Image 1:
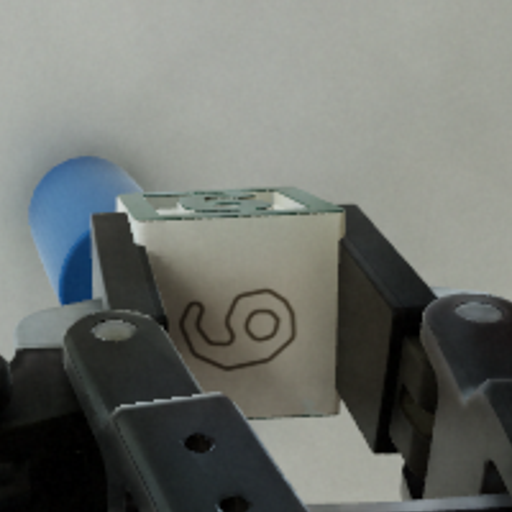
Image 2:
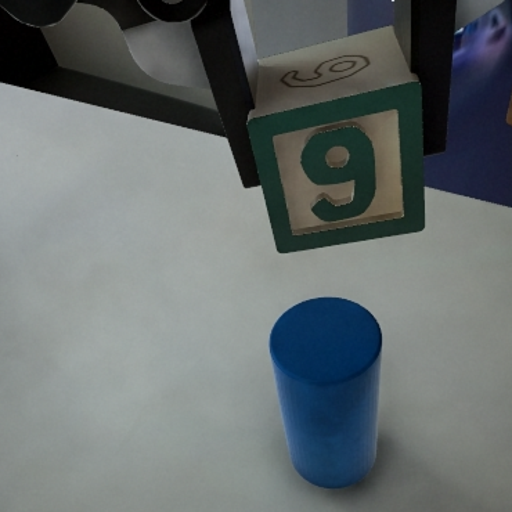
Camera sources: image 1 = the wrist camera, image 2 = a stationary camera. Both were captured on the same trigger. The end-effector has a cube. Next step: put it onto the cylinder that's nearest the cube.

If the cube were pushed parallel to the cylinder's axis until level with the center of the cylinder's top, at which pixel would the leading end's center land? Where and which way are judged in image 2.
(345, 300)
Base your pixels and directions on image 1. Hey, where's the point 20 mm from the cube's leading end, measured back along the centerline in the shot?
(227, 304)
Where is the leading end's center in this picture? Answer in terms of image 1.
(204, 278)
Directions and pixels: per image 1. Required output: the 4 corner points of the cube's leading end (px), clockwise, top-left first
(115, 193), (293, 185), (290, 359), (118, 367)
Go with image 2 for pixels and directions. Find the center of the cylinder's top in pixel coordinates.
(323, 336)
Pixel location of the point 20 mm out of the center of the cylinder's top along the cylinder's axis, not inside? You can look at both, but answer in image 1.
(151, 319)
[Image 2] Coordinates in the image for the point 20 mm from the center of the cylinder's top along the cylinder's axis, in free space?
(320, 282)
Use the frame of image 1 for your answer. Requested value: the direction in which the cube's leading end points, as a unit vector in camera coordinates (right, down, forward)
[-0.01, -0.23, 0.97]
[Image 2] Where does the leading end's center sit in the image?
(344, 204)
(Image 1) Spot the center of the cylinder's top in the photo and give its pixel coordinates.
(129, 285)
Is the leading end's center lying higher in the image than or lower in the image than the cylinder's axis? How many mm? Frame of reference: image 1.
Higher, 11.8 mm
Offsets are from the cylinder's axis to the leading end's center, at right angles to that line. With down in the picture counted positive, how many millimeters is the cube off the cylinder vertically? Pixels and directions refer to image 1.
-11.8 mm
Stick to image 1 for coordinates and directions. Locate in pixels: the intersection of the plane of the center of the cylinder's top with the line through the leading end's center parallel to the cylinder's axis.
(161, 227)
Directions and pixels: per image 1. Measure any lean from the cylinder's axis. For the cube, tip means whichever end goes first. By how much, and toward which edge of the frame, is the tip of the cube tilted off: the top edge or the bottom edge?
6° toward the bottom edge
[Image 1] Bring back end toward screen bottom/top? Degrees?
Toward screen bottom, 6°
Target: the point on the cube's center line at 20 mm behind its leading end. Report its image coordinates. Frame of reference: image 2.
(333, 119)
